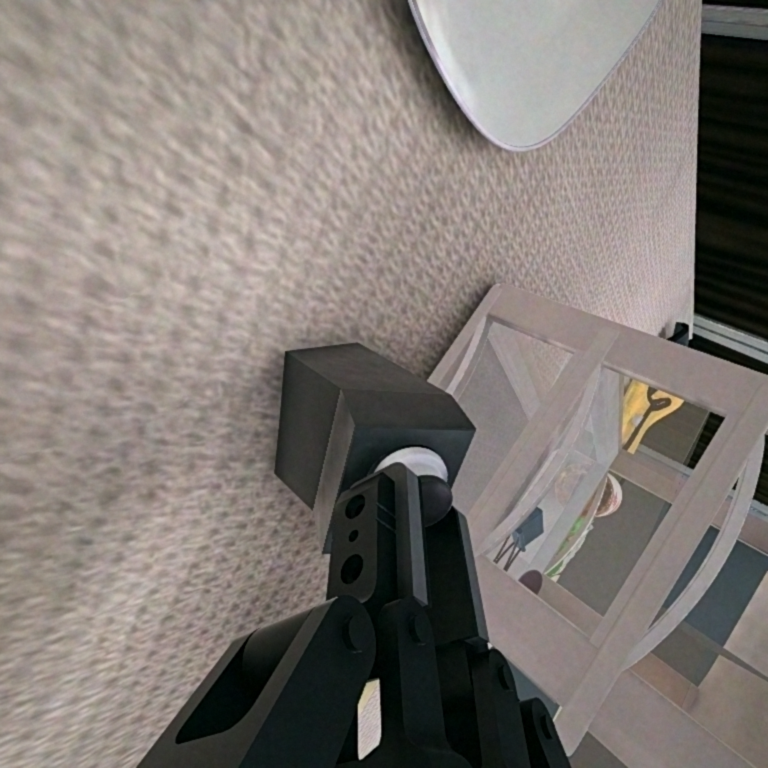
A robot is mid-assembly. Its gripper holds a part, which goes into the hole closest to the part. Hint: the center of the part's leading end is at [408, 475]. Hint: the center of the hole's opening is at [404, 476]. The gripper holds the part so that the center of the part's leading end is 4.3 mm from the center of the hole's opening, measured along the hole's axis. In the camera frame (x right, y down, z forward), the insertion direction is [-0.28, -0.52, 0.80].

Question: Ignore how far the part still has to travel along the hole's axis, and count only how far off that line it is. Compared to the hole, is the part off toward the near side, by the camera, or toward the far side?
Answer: Toward the near side, 4.3 mm.
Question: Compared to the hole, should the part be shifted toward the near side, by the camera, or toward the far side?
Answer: Toward the far side, 4.3 mm.
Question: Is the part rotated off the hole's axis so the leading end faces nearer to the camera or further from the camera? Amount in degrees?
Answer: 4 degrees further
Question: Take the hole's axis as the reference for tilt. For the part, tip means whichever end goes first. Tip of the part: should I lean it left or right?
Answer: Left.
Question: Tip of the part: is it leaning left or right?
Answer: Right.
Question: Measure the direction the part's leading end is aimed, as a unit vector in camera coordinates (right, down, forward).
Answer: [-0.22, -0.49, 0.84]
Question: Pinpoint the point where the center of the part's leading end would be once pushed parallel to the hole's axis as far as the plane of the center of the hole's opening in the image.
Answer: [403, 466]
